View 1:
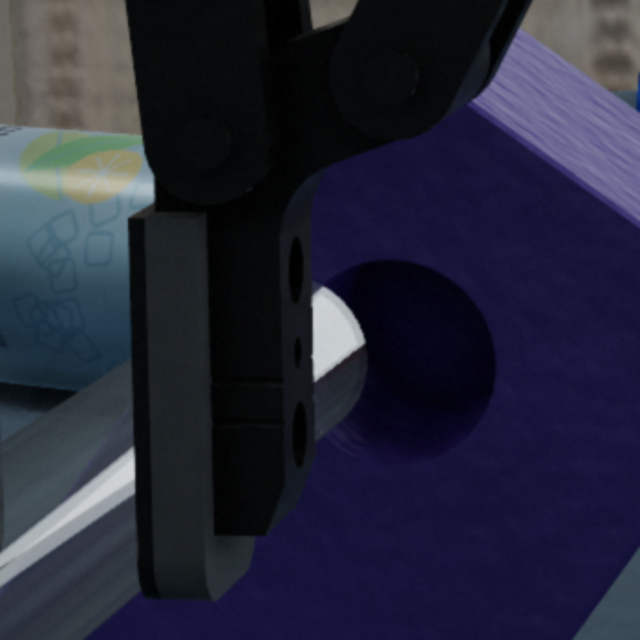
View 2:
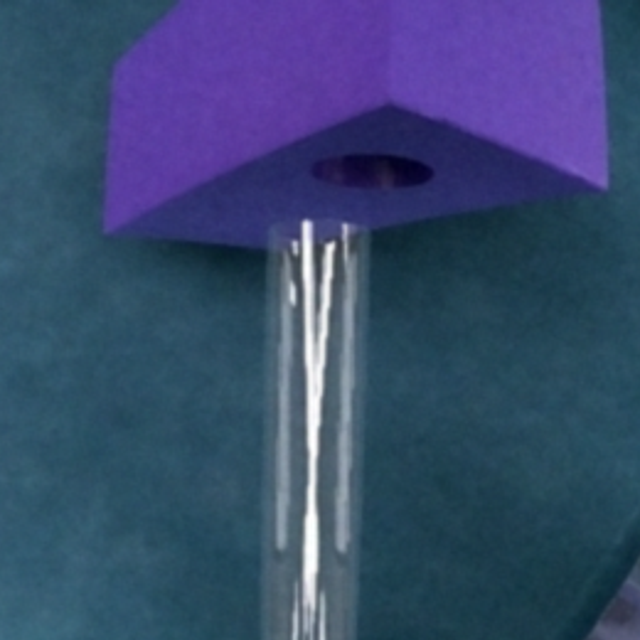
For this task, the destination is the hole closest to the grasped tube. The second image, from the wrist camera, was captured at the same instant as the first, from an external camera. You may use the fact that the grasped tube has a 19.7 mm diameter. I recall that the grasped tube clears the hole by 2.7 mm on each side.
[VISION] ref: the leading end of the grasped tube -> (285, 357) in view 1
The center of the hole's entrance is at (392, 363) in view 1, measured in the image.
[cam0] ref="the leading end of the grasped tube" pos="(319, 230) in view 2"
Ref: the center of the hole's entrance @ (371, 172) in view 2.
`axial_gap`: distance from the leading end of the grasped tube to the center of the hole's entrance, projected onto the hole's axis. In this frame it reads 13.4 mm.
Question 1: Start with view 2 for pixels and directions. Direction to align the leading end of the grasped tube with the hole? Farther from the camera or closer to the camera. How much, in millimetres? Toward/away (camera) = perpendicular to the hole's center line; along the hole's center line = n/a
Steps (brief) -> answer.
View 2: leading end at (319, 230), hole at (371, 172)
View 1: leading end at (285, 357), hole at (392, 363)
Let g be the gap along the axis, d the offset away from view 2's camera, and s the offset to the right in view 2
s ≈ -10.0 mm
In view 2 it looks 11.8 mm out along the axis: 0.96 g + 0.29 d + 0.01 s = 11.8
In view 1 it looks -9.3 mm across the axis (right is positive): 0.74 d + 0.68 s = -9.3
Solving: g = 13.4 mm, d = -3.4 mm
Final answer: 3.4 mm farther

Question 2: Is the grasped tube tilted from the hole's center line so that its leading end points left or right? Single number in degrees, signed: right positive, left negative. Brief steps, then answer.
Leading end at (319, 230)
50 mm back along its center line: (312, 482)
If it were straight, that would be at (313, 481)
The difference has a component of 1.0 px left
At about 5.09 px/mm, that's 1.0 / 5.09 = 0.2 mm
Its tail end leans asin(0.2 / 50) = 0° that way
Final answer: 0

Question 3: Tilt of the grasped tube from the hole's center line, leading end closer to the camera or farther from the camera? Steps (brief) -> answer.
If it were straight, the grasped tube would be seen about 78° from end-on
It's seen about 76° from end-on
Its tail end leans 78 - 76 = 2° closer to the camera, so its leading end points farther from the camera
Final answer: Farther

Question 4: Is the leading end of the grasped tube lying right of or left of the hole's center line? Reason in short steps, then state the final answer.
Leading end at (319, 230), hole at (371, 172)
Gap along the axis ≈ 13.4 mm
Pushed straight in, it lands at (321, 166)
Its miss has a component of 51.0 px left
Scale that way ≈ 5.09 px/mm
Offset = 51.0 / 5.09 = 10.0 mm
Final answer: Left
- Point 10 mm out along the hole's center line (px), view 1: (376, 379)
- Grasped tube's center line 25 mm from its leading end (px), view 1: (238, 393)
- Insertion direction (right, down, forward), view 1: [0.19, -0.16, 0.97]
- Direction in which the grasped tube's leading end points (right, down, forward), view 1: [0.20, -0.13, 0.97]
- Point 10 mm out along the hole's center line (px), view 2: (370, 219)
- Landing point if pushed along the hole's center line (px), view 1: (309, 336)
